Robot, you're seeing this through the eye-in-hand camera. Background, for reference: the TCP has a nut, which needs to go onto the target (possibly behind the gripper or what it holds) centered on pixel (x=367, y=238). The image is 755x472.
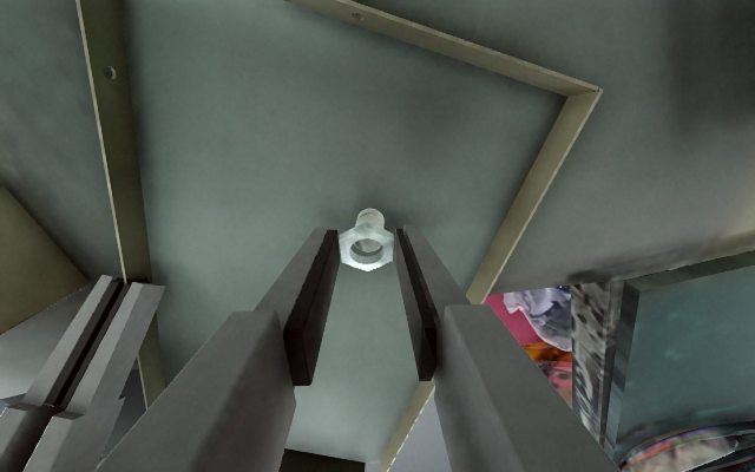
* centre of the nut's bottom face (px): [366, 244]
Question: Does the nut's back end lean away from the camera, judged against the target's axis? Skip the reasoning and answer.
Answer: yes
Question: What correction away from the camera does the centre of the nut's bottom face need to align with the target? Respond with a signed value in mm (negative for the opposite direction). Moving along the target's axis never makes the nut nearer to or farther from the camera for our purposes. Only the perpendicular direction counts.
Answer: -0.6
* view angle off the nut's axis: 42°
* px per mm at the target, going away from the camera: 2.6
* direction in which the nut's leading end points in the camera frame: [-0.04, -0.64, 0.77]
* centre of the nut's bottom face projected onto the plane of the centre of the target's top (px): [367, 240]
